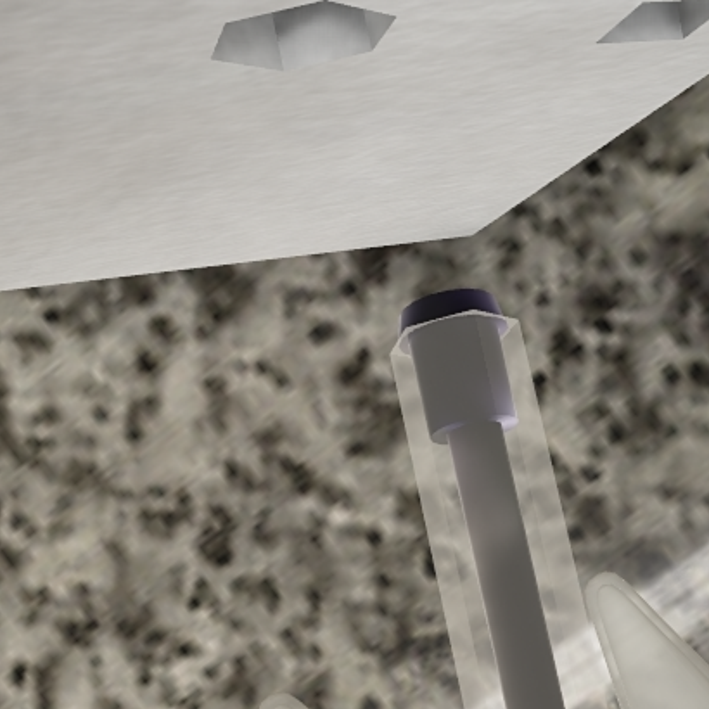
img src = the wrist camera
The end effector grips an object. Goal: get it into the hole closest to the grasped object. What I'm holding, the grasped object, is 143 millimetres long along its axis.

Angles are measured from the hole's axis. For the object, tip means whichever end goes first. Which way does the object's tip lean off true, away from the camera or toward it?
Away
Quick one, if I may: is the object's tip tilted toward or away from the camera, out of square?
Away
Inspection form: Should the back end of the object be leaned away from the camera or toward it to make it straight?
The back end should be leaned 14° away from the camera.
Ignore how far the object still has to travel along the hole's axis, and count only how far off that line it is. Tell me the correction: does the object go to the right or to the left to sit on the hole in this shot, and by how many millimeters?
To the left, 5 millimeters
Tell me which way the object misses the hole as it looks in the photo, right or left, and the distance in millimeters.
Right, 5 millimeters
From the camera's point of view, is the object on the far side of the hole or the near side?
The near side
